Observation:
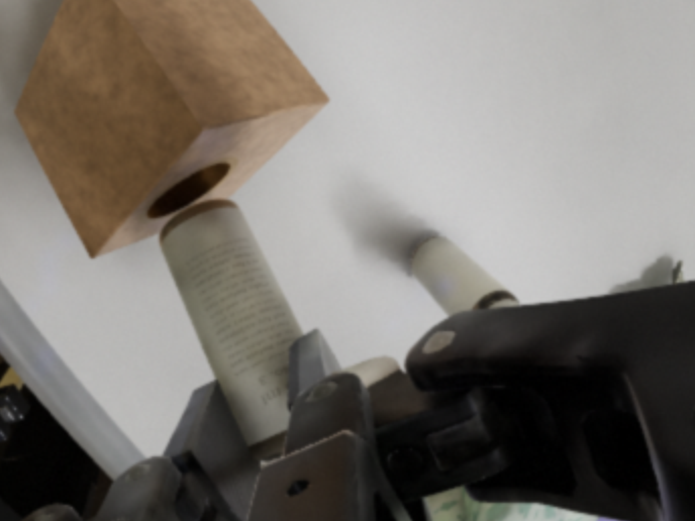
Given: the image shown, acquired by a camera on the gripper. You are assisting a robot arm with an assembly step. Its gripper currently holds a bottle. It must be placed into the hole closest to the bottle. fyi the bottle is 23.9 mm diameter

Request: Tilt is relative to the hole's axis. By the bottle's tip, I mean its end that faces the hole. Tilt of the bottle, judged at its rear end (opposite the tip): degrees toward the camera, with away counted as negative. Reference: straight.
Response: 14°

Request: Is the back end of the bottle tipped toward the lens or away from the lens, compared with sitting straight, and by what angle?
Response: Toward the lens, 14°
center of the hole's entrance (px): (189, 191)
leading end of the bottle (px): (197, 221)

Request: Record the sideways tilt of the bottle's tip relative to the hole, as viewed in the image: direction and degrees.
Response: Right, 6°

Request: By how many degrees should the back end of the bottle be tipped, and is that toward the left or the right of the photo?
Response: 6°, toward the right.
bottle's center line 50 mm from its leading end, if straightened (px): (296, 380)
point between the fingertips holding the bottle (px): (277, 394)
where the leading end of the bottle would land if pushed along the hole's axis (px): (181, 195)
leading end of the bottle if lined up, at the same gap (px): (205, 217)
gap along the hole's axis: 8.5 mm

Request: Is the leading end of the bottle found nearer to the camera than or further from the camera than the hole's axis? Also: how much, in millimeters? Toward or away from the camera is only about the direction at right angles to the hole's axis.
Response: Unclear from this view: probably between 2.0 mm nearer and 8.0 mm further. A closer look or another angle would help.
